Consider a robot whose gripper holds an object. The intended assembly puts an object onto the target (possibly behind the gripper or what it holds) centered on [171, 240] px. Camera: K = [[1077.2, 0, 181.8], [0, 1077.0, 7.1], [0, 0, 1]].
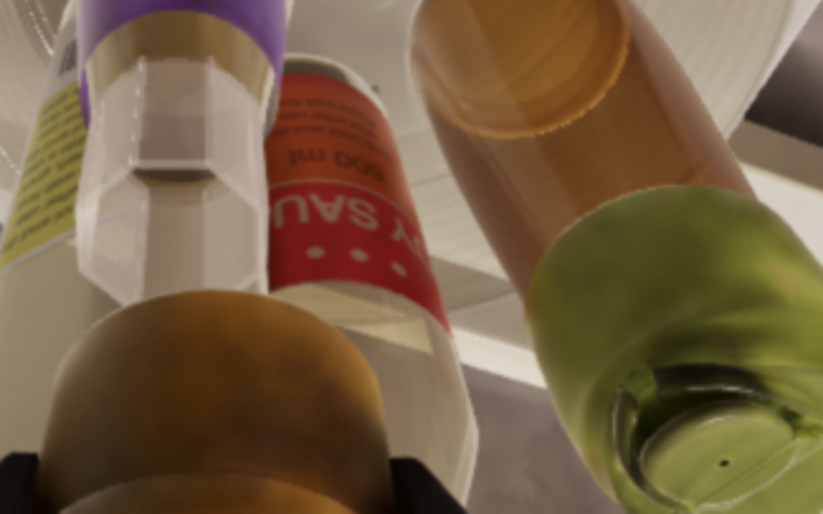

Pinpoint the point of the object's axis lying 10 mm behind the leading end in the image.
(214, 490)
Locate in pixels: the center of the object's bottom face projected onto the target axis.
(161, 460)
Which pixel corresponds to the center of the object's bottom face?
(215, 404)
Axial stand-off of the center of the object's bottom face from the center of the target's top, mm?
37.9 mm
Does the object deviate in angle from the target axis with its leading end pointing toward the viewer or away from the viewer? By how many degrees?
toward, 5°
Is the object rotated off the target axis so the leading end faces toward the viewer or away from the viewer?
toward
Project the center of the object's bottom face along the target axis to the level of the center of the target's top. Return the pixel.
(213, 191)
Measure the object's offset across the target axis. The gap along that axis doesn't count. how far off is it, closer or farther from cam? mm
closer, 8.3 mm
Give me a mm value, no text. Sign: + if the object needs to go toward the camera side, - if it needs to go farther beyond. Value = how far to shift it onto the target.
-8.3
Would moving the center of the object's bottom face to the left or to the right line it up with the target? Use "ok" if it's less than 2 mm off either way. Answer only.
left
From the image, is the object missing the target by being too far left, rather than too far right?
No
